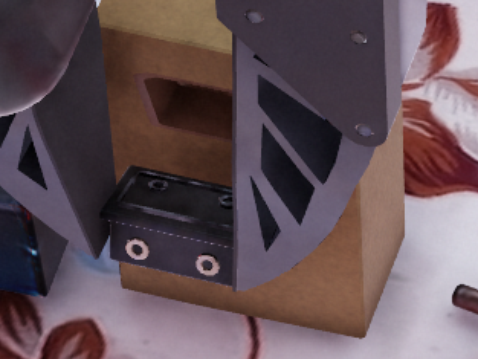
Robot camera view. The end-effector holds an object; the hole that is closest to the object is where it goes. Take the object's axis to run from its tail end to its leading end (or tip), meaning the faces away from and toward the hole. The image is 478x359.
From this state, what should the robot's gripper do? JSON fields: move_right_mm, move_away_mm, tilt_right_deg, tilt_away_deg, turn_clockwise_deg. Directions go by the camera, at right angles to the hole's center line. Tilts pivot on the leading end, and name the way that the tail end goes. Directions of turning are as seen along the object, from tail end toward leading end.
{"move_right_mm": -3.1, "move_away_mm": -10.9, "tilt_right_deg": 5, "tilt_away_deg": 15, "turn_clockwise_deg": 0}
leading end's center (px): [203, 203]
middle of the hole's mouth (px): [222, 114]
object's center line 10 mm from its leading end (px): [182, 235]
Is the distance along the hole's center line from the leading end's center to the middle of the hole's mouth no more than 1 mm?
no
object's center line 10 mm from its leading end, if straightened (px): [183, 248]
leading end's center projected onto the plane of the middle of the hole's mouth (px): [223, 160]
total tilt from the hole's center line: 16°
